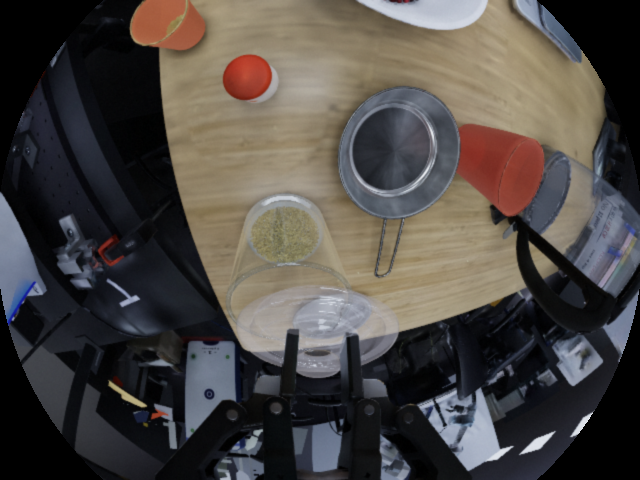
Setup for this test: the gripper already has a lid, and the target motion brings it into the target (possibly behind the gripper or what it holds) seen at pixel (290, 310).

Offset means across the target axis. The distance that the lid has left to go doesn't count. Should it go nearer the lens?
No
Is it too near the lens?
Yes
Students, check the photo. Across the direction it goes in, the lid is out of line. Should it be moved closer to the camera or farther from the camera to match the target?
Farther
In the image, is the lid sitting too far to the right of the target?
Yes
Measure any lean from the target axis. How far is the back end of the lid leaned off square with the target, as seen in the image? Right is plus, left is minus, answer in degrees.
-9°
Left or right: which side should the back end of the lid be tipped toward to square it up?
Right
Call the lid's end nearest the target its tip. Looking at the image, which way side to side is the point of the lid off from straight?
Right
